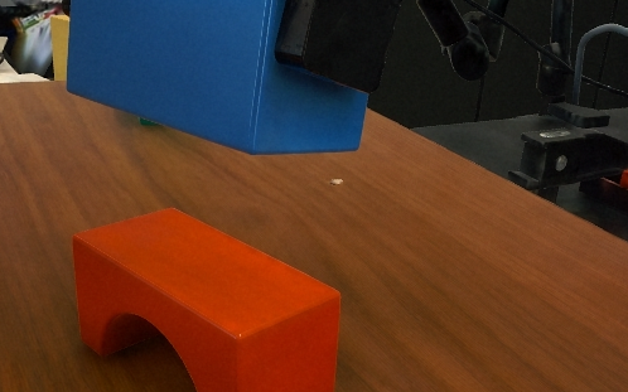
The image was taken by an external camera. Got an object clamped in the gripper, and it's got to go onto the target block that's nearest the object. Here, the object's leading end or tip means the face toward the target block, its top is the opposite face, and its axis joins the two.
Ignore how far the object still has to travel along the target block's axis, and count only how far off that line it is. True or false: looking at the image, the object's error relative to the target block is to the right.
True
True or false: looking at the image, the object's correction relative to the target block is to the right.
False
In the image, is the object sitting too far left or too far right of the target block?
Right
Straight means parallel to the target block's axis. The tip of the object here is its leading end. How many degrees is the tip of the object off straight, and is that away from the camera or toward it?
7°, toward the camera
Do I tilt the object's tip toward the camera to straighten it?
No.
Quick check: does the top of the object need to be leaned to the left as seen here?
Yes.
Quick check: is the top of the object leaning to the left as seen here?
No.
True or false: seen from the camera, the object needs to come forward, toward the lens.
False
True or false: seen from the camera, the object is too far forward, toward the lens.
True
